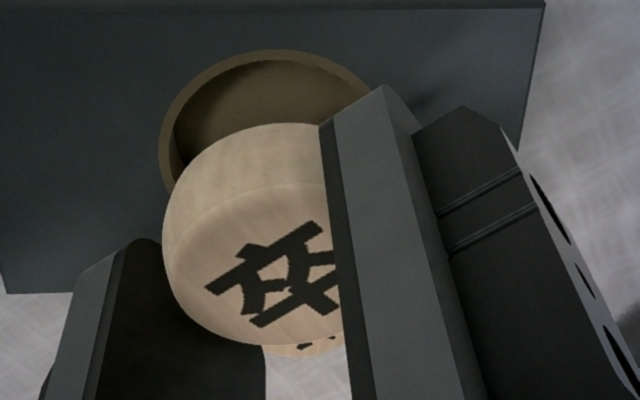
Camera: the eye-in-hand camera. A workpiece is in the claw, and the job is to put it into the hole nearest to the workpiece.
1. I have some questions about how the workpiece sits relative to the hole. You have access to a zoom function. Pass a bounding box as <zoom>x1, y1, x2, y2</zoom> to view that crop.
<zoom>100, 0, 490, 390</zoom>
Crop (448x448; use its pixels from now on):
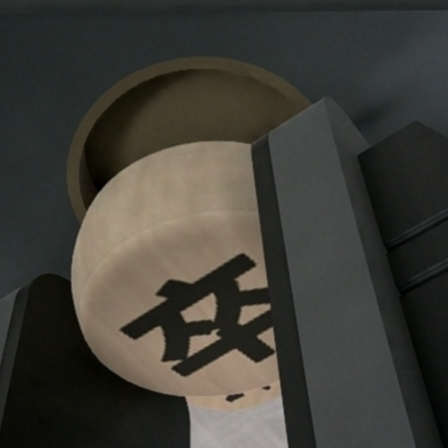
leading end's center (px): x=207, y=233
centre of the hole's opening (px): x=203, y=182
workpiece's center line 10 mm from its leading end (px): x=218, y=315
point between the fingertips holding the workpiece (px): x=217, y=326
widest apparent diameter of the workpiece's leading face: 253 px
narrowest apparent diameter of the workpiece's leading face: 181 px
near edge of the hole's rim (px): x=197, y=68
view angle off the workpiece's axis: 44°
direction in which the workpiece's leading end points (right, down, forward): [-0.13, -0.69, 0.71]
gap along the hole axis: 10.5 mm
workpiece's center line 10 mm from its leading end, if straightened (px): x=211, y=301
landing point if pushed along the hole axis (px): x=204, y=175
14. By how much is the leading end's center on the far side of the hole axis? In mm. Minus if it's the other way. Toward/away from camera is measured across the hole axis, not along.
-0.9
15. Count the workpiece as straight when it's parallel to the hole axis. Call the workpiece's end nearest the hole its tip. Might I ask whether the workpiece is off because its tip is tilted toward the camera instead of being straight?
Yes
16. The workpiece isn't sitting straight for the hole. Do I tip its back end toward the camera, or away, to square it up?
Toward
